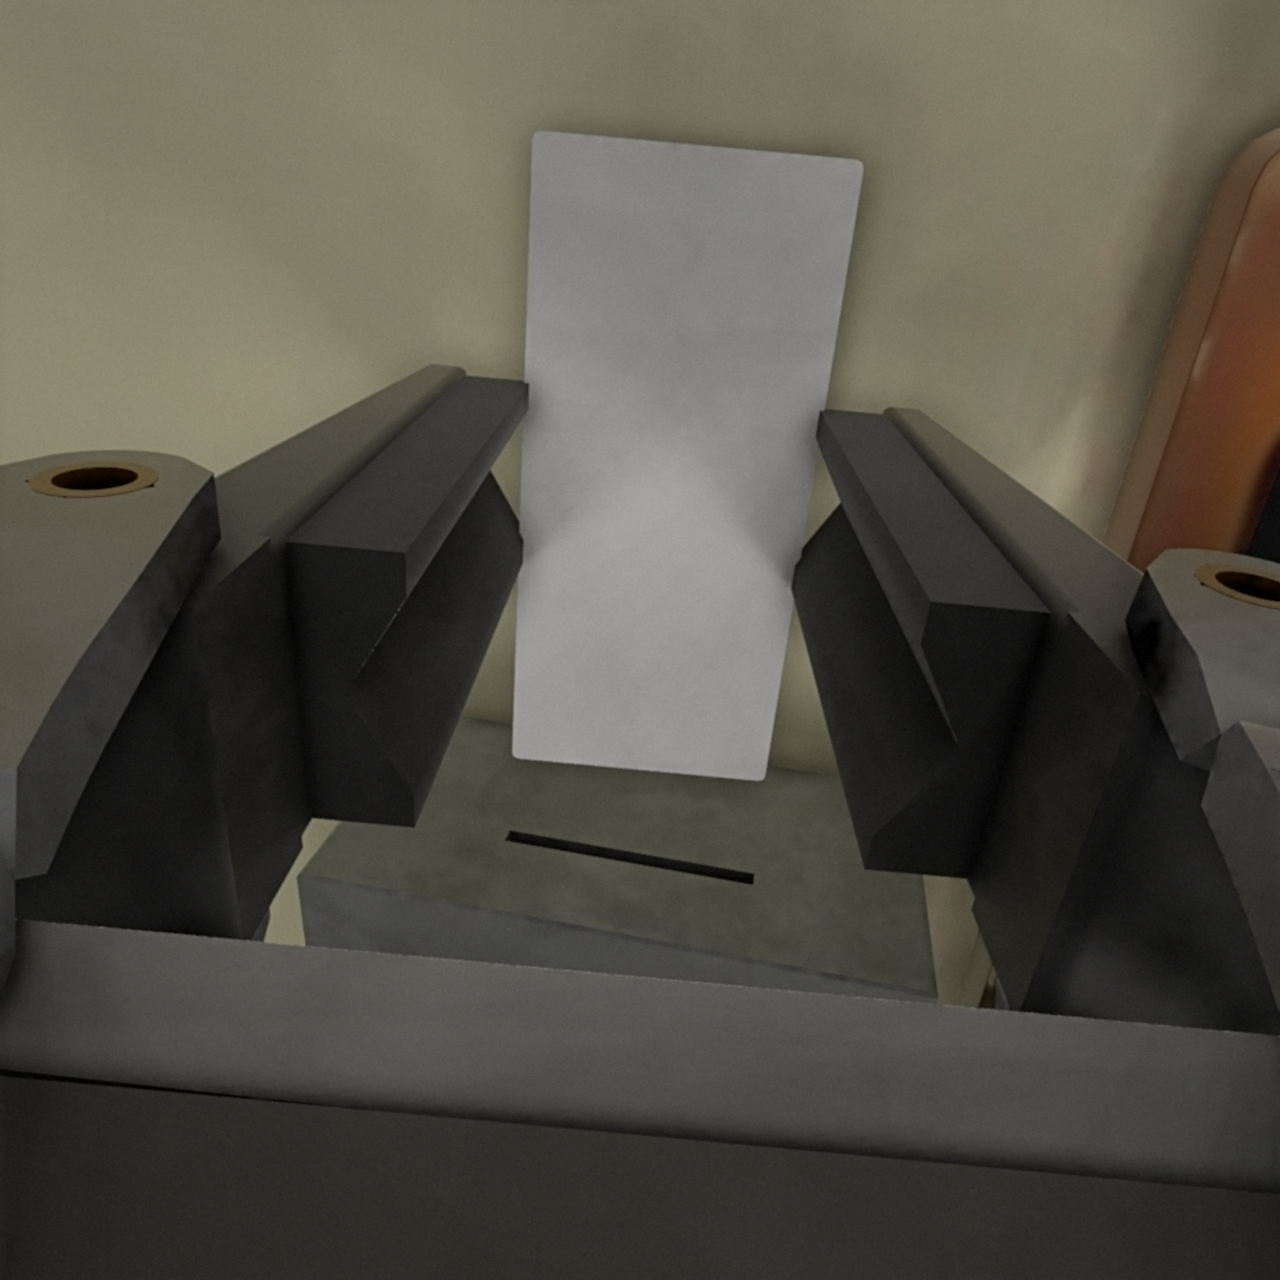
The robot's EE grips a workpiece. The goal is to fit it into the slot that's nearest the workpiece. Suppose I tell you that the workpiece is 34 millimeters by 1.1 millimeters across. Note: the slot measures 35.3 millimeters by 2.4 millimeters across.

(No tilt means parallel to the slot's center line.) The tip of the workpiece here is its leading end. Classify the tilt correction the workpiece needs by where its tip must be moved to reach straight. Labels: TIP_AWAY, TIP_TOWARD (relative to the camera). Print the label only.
TIP_AWAY

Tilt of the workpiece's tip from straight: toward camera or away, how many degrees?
Toward, 3°

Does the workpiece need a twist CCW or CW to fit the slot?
It needs an 8° twist CW.

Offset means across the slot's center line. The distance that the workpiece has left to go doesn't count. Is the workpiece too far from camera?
Yes

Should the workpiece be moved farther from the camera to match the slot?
No
